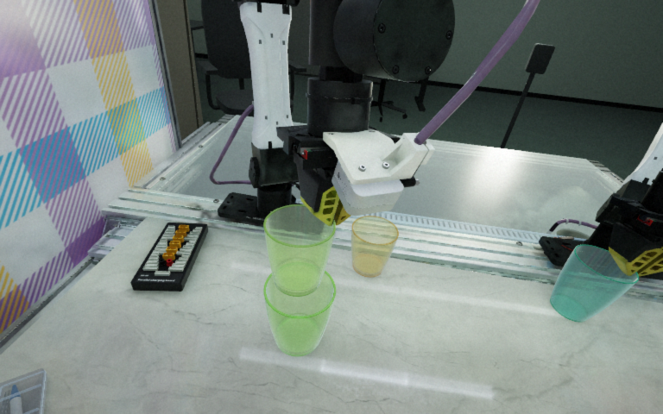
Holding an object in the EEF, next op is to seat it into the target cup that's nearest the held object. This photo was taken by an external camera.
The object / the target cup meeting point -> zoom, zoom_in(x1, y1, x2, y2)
zoom_in(220, 180, 390, 350)
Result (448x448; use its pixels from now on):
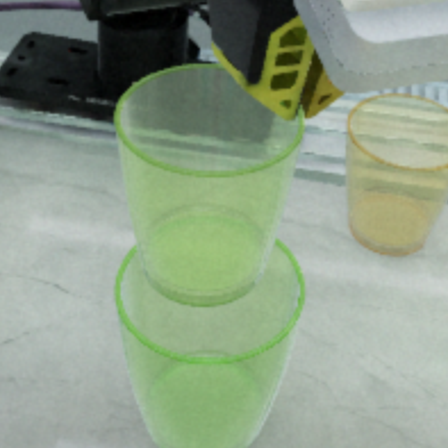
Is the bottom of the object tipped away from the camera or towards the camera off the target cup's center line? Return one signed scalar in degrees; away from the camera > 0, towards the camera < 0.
-2
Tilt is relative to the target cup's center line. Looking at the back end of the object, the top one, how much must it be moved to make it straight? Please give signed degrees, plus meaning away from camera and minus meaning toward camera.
-2°
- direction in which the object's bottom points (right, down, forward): [-0.09, 0.84, 0.53]
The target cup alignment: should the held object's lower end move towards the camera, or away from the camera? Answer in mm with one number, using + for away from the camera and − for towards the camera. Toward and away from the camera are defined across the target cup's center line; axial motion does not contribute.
-4.1
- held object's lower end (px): (203, 261)
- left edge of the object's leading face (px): (142, 259)
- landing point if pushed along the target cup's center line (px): (203, 275)
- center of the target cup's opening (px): (211, 282)
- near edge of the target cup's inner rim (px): (208, 357)
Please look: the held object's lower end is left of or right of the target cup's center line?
left
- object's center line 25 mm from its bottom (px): (206, 218)
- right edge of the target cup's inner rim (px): (300, 284)
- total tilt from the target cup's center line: 2°
